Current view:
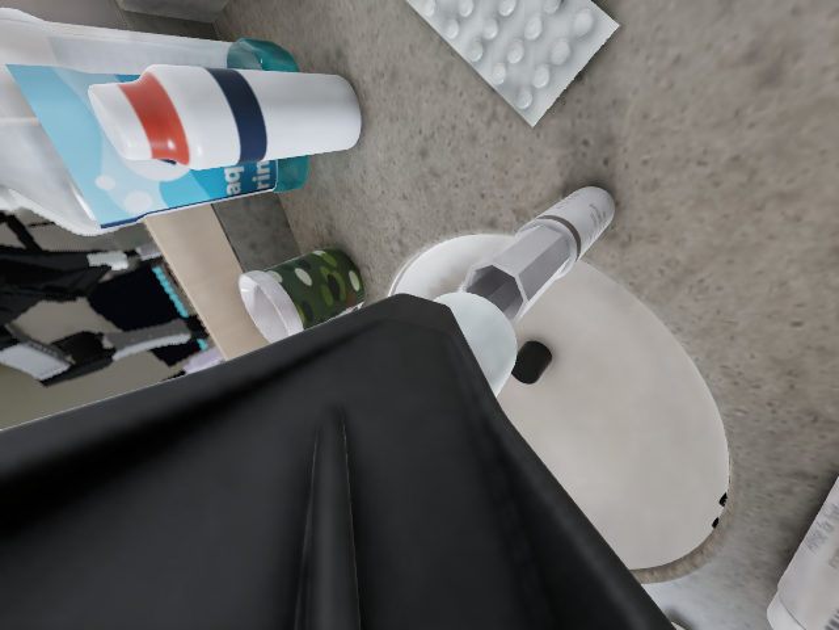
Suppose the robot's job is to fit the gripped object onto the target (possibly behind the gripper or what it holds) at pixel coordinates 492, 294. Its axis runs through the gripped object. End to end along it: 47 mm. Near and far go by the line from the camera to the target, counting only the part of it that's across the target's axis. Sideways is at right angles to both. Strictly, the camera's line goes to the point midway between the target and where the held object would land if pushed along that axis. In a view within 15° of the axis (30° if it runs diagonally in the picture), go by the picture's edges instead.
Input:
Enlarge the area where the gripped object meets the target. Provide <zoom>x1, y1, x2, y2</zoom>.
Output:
<zoom>400, 210, 600, 410</zoom>
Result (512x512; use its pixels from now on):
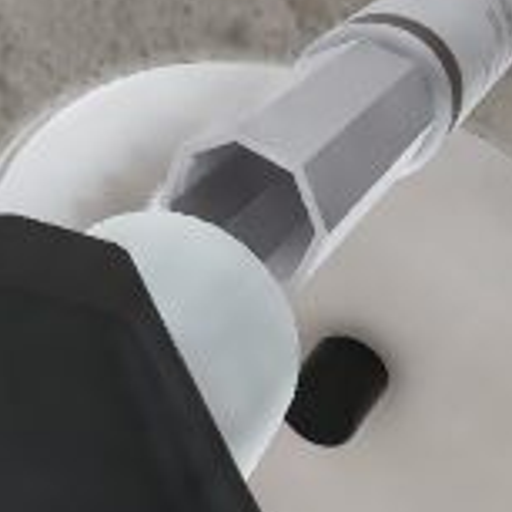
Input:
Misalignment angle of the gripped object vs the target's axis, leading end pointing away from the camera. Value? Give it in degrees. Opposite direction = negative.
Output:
12.3
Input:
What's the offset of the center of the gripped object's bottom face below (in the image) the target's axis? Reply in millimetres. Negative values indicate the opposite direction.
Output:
4.8
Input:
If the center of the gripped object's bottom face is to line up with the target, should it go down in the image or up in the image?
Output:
Up
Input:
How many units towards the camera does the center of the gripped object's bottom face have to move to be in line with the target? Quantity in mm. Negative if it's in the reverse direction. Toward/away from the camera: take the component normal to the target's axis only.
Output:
-0.1
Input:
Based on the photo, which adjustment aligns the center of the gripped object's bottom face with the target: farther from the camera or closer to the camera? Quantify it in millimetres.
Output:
Farther, 0.1 mm
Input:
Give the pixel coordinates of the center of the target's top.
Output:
(236, 217)
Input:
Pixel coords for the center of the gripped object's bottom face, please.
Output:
(172, 331)
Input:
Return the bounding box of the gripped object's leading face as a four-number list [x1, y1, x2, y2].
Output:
[63, 207, 302, 445]
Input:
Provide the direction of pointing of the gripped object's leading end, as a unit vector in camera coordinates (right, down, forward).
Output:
[0.53, -0.34, 0.78]
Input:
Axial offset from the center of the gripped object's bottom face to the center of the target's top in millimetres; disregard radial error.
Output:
23.0 mm
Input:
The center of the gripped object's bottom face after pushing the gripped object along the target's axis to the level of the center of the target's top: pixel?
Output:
(262, 243)
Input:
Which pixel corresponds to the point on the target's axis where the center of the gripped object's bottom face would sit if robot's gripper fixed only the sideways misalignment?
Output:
(143, 300)
